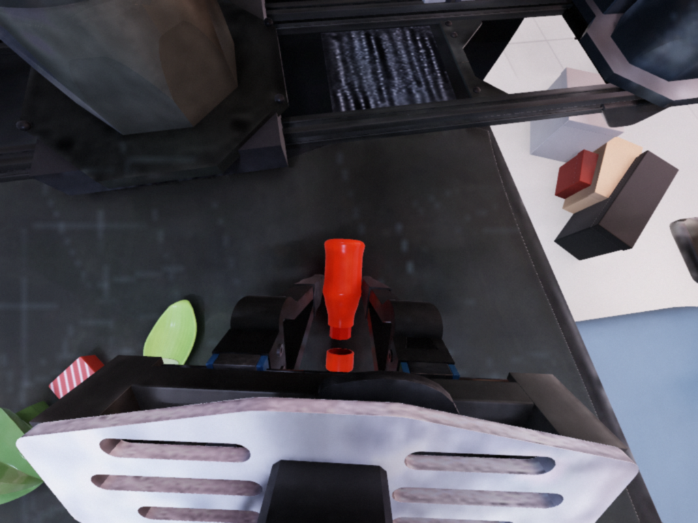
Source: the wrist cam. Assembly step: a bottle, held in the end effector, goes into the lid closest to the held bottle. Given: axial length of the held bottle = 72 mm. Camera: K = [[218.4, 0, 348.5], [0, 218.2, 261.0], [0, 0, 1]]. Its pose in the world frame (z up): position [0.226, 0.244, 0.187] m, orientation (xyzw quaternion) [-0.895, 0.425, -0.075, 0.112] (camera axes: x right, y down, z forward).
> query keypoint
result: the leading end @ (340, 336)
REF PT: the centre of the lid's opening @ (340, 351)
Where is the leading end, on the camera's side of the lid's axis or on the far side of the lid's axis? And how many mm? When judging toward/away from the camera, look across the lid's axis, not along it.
Can't tell exactly from this view: somewhere between 10.0 mm to the camera's side and 2.0 mm to the far side. I'd look again from closer, or from another side.
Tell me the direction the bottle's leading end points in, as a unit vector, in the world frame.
[-0.78, -0.58, -0.25]
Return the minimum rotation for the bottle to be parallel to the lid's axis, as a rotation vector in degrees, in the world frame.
[-4, 6, -1]
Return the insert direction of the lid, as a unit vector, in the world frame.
[-0.80, -0.58, -0.12]
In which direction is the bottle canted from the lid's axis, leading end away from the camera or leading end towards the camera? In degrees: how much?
away, 7.4 deg
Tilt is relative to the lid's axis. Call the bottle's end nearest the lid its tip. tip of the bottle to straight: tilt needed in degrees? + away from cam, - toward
-7.4°
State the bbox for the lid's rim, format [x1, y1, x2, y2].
[328, 348, 351, 354]
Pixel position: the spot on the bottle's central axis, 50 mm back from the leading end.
(343, 269)
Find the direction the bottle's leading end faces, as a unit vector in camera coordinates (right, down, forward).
[-0.05, 1.00, -0.02]
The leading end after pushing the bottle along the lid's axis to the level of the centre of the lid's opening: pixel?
(339, 351)
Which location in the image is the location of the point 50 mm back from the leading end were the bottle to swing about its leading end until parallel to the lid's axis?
(344, 269)
